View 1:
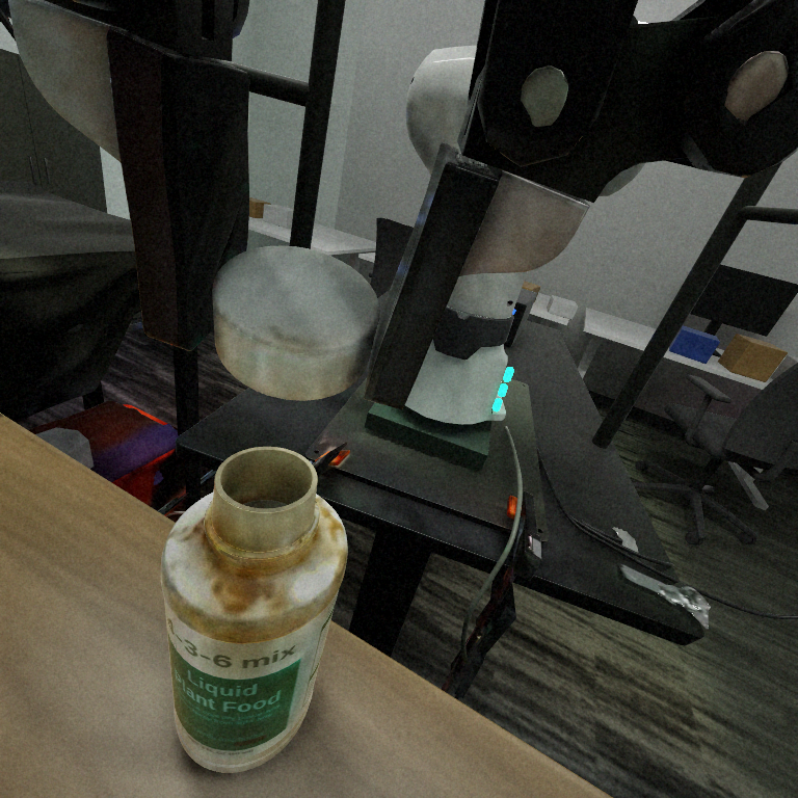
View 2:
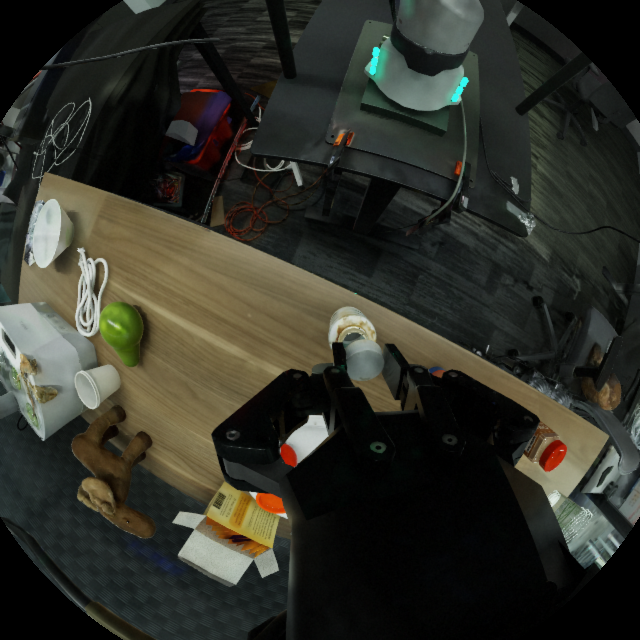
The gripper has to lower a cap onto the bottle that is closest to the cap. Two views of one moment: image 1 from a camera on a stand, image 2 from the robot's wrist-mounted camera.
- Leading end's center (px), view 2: (362, 355)
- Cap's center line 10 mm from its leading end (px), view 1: (301, 299)

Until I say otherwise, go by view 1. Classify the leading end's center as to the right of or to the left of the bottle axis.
Right

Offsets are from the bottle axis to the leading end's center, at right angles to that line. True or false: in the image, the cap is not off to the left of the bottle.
True
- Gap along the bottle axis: 32 mm
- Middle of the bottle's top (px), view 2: (354, 344)

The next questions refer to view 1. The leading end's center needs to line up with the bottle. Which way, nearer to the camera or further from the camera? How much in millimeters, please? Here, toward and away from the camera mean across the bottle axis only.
0 mm
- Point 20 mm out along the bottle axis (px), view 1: (275, 397)
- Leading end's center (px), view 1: (296, 342)
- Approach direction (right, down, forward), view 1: [-0.22, 0.85, 0.47]
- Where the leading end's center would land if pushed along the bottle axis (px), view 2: (358, 343)
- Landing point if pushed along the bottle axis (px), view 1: (282, 476)
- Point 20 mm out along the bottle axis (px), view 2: (356, 351)
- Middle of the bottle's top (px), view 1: (268, 475)
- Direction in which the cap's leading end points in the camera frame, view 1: [-0.28, 0.60, 0.75]

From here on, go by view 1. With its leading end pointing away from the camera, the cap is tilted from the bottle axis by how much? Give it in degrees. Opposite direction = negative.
22

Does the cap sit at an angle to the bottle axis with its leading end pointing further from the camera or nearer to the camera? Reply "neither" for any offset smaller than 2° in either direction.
Further
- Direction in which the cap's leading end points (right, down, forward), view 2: [-0.02, -0.51, 0.86]
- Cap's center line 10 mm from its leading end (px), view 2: (364, 365)

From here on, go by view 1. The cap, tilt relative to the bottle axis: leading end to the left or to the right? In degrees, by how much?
0°
